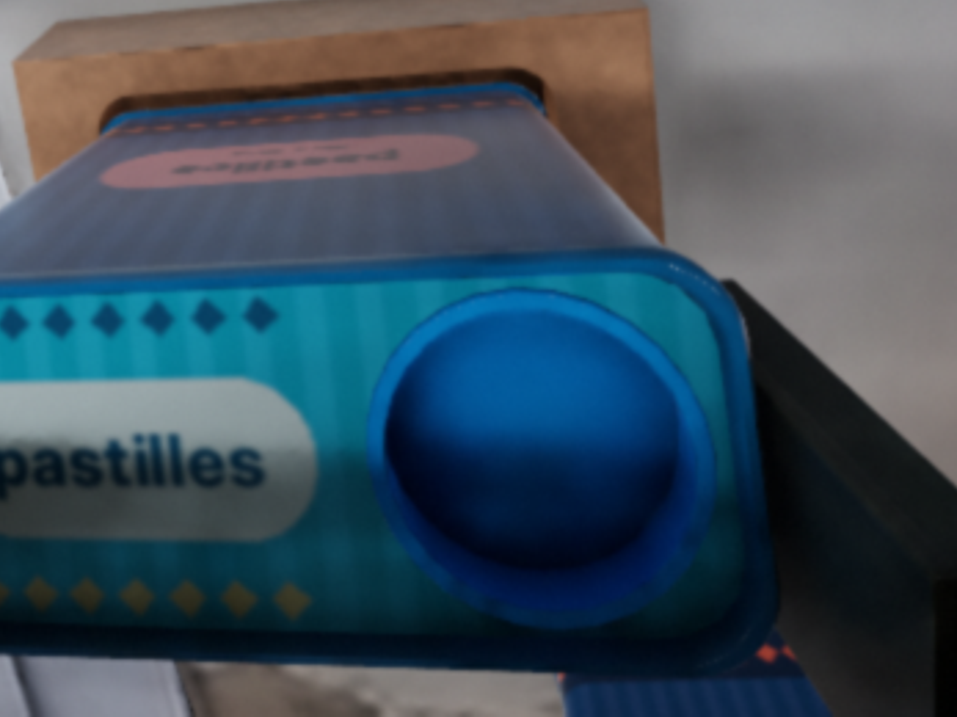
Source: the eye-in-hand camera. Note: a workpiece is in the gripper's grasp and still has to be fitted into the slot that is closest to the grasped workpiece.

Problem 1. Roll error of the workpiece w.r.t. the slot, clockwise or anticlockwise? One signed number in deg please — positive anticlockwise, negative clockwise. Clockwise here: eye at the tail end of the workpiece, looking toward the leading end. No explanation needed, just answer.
0.0
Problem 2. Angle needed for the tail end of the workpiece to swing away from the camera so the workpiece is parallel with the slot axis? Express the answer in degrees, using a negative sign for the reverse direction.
+12.4
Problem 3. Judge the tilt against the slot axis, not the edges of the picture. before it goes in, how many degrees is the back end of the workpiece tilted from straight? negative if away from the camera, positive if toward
+12.4°
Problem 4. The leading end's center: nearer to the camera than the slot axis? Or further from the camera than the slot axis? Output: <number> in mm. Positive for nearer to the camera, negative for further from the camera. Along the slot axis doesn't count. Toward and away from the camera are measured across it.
+0.9
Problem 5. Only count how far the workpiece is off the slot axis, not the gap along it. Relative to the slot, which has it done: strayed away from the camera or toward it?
toward
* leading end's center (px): (320, 188)
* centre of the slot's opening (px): (323, 177)
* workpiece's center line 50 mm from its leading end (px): (296, 287)
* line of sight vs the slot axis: 26.9°
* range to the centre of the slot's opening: 18.7 cm
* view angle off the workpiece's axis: 15.3°
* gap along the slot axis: 6.2 mm
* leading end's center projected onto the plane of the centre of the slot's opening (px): (322, 172)
